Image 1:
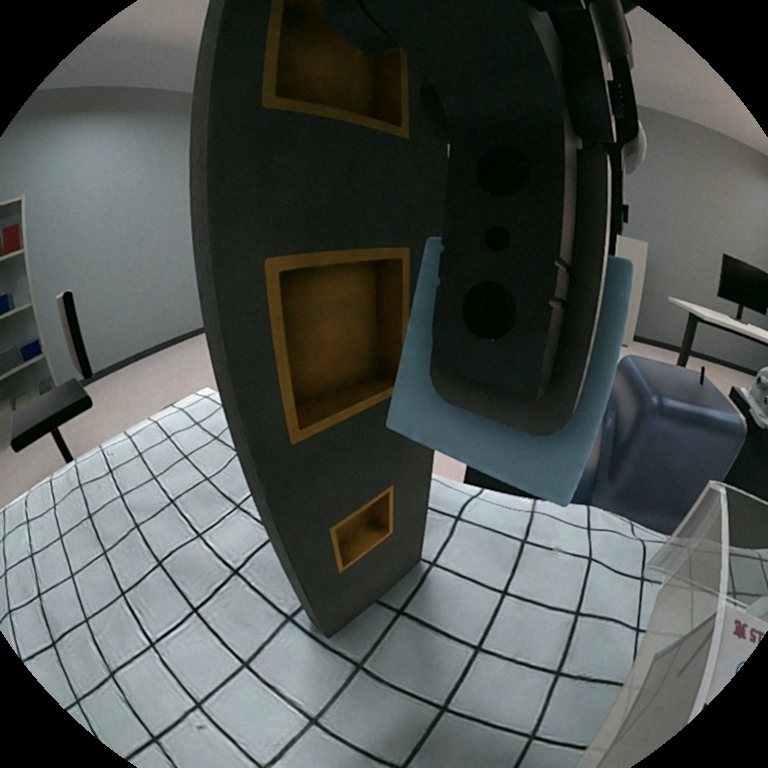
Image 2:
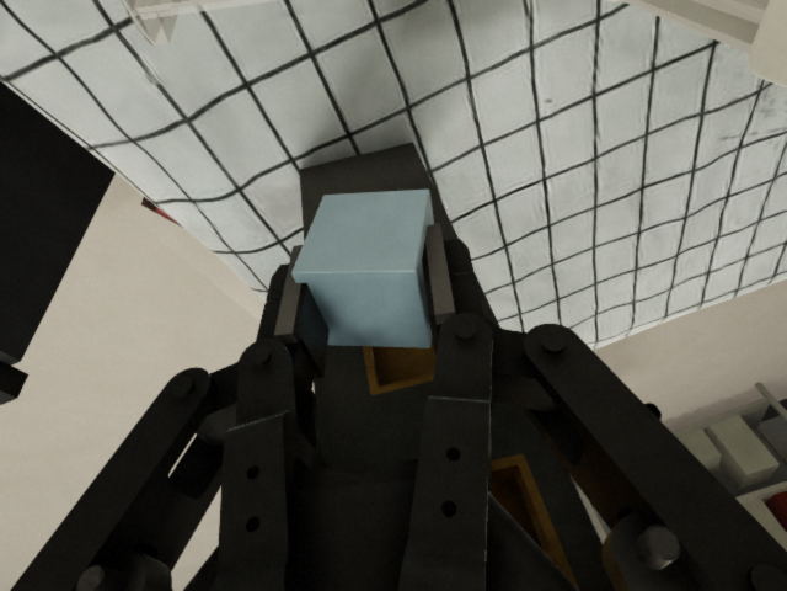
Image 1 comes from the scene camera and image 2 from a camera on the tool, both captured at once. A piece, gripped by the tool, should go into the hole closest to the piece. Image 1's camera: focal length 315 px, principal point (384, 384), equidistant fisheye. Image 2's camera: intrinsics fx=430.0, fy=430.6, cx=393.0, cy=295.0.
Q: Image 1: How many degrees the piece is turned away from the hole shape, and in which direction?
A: 20° clockwise
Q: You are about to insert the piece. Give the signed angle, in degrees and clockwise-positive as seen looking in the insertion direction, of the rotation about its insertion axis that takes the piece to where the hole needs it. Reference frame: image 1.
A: -20°
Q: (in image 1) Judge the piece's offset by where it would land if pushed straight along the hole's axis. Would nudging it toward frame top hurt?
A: Yes
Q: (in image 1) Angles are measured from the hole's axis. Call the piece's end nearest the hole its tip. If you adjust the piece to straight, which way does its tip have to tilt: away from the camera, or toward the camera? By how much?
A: Away from the camera, 2 degrees
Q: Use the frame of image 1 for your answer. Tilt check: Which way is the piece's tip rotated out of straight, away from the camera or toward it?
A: The tip is rotated 2° toward the camera.
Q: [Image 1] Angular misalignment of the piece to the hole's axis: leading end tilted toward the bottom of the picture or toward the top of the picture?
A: down
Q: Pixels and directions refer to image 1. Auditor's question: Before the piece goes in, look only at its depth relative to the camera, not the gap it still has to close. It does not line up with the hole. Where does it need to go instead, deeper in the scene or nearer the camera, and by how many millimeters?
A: Nearer the camera, 7.2 mm
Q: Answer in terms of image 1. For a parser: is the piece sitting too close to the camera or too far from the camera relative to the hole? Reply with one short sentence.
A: It is too far from the camera.
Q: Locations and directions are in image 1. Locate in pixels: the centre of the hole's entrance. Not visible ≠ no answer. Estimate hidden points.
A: (352, 338)
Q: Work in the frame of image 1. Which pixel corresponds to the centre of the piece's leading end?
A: (451, 341)
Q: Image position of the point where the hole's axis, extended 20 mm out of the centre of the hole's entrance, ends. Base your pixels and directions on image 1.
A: (414, 357)
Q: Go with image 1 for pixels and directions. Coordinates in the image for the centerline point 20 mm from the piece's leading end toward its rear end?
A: (536, 364)
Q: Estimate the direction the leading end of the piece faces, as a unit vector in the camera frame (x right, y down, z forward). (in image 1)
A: [-0.74, -0.28, 0.62]
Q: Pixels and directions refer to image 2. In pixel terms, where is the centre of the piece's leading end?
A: (386, 304)
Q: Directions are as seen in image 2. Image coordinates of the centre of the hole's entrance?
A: (416, 334)
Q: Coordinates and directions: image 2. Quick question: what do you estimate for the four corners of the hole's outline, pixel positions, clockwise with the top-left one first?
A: (363, 310), (449, 289), (477, 362), (377, 386)
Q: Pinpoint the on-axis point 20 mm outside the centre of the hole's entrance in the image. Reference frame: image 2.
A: (410, 300)
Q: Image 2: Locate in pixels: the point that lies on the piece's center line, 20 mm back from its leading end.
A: (374, 264)
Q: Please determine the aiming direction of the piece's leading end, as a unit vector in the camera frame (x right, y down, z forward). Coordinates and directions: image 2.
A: [0.17, 0.65, 0.74]
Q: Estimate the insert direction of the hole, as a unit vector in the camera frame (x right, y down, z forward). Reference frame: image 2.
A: [0.14, 0.67, 0.73]
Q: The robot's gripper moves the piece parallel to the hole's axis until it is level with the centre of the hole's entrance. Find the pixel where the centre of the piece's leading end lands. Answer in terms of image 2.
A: (395, 344)
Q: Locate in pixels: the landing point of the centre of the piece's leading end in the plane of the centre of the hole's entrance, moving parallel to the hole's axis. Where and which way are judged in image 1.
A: (377, 322)
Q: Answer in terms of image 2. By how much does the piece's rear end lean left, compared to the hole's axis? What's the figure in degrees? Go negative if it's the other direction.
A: +2
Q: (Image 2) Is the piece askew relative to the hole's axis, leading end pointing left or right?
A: right
